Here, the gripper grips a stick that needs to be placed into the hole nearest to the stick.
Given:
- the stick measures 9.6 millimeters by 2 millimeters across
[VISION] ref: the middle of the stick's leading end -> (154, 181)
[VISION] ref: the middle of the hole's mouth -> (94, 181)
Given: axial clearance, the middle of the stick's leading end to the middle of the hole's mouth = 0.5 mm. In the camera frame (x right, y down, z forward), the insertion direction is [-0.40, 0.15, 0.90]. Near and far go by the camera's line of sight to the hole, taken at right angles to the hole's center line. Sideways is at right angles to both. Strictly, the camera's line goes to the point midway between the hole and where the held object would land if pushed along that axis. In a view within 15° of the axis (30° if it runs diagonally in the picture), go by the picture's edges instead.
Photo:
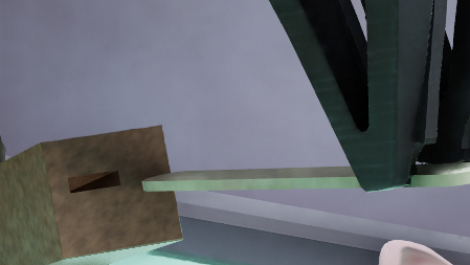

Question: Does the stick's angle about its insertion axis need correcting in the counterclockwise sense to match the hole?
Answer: No.

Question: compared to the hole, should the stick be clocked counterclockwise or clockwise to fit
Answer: clockwise

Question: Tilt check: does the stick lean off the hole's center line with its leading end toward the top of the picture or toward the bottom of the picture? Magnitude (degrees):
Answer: up, 10°

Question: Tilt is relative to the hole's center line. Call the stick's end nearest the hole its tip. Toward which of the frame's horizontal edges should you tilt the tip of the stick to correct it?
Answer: Toward the bottom edge

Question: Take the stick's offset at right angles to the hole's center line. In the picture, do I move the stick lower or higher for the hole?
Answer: Move it higher in the picture.

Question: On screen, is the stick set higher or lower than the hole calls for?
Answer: lower

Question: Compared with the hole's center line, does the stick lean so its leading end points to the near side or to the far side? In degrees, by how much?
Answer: near side, 6°

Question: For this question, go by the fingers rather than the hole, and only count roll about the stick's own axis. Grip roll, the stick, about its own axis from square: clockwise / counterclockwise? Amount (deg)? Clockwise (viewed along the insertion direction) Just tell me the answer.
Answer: counterclockwise, 7°

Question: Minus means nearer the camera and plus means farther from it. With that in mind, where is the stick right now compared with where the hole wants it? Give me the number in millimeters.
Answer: +11.7 mm

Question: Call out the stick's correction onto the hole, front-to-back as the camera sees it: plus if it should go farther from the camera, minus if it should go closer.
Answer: -11.7 mm

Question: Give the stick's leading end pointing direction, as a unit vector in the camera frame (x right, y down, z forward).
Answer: [-0.54, 0.02, 0.84]

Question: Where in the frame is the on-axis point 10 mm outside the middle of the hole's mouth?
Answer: (110, 174)

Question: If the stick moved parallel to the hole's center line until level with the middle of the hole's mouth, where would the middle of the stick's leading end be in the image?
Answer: (154, 181)

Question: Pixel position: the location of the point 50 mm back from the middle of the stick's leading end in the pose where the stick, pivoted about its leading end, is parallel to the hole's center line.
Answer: (246, 143)
